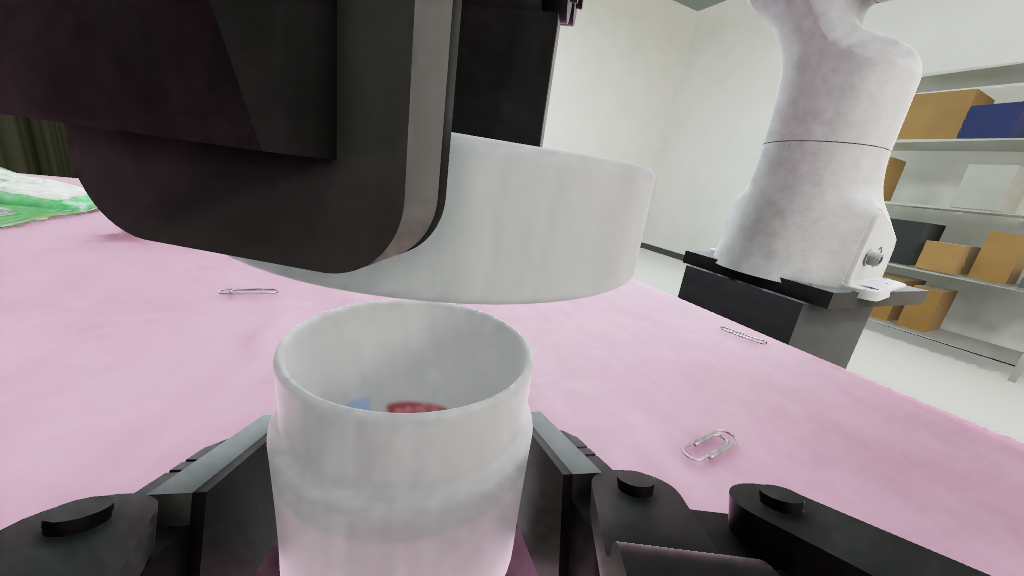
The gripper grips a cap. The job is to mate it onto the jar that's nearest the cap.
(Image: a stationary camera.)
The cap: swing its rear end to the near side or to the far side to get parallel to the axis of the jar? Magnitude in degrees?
0°
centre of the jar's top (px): [413, 340]
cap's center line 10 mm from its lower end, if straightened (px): [448, 170]
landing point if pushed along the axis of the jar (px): [433, 369]
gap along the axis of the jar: 21.5 mm
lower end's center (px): [442, 240]
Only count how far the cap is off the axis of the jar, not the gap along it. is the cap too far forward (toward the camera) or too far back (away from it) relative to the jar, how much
too far forward, 10.6 mm
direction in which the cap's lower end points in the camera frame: [-0.14, 0.95, 0.28]
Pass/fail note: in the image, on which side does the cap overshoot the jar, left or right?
Right
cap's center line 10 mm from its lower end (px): [449, 170]
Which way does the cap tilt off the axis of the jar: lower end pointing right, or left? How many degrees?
left, 1°
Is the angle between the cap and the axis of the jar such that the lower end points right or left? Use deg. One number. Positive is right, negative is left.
-1
